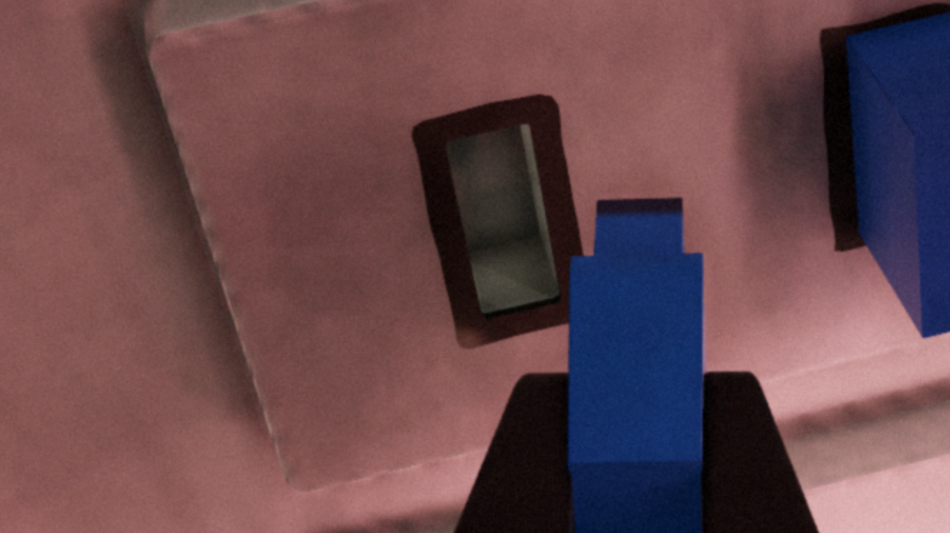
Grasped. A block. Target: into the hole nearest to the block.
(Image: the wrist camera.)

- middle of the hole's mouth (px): (505, 225)
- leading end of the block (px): (645, 295)
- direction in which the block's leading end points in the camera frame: [0.02, -0.60, 0.80]
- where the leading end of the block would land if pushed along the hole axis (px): (601, 184)

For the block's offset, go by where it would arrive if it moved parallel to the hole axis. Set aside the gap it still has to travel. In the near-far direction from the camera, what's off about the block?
It's too near the camera.

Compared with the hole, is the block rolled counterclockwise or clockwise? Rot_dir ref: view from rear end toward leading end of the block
clockwise

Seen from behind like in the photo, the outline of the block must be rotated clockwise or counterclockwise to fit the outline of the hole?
counterclockwise

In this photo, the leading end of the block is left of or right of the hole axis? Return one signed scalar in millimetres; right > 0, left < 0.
9.0

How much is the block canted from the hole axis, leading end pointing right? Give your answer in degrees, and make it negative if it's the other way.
14

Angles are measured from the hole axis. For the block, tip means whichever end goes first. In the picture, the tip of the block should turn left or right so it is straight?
left

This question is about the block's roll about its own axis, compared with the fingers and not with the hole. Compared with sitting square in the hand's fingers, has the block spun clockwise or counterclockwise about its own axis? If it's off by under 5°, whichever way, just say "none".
none

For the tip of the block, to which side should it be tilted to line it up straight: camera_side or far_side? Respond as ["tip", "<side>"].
["tip", "camera_side"]

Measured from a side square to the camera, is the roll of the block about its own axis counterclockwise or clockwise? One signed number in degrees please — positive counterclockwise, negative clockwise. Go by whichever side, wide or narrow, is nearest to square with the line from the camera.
4
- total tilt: 14°
